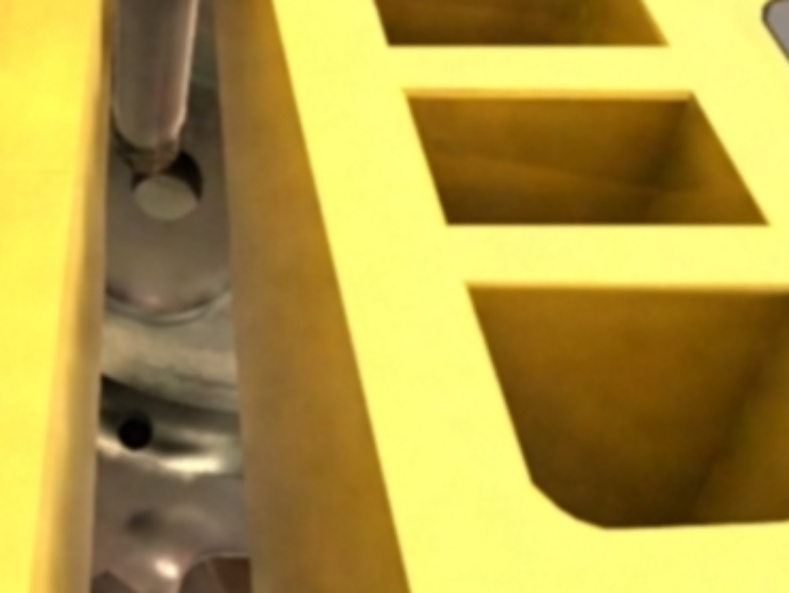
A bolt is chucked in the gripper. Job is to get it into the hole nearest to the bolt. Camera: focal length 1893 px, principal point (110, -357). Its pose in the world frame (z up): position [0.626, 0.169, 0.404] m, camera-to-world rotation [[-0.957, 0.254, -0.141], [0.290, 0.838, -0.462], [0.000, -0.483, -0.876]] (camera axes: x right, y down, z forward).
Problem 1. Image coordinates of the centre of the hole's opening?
(166, 182)

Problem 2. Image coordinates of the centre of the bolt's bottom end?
(147, 143)

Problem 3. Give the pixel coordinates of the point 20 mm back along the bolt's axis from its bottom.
(152, 60)

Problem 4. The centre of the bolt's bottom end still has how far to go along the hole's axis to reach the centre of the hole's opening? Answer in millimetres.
Unclear when looking along the axis: roughly 0 to 6 mm. A side view would settle it.

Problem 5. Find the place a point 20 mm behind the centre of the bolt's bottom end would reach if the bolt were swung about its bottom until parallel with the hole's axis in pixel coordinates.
(152, 72)

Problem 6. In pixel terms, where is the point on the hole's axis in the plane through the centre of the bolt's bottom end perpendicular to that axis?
(167, 173)

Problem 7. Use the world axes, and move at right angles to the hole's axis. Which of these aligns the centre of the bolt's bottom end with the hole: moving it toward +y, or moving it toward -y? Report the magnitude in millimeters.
2.8 mm +y

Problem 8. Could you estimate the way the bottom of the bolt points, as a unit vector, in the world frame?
[0.02, 0.04, -1.00]

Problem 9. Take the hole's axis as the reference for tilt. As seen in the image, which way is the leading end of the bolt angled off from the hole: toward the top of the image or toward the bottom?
bottom

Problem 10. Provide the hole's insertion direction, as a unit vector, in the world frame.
[0.00, 0.00, -1.00]

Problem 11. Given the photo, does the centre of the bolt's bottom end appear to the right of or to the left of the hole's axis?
Left

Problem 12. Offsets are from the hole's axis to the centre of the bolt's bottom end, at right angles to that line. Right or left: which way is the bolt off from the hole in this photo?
It's off to the left.

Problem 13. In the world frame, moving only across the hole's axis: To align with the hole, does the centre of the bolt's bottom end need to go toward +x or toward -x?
-x

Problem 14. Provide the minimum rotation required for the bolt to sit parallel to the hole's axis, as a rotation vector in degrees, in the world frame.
[-2, 1, 0]

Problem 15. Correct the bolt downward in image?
Yes

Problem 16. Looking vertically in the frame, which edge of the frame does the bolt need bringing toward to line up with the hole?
The bottom edge

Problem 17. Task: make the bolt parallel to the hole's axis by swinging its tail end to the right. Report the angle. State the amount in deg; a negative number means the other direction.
0
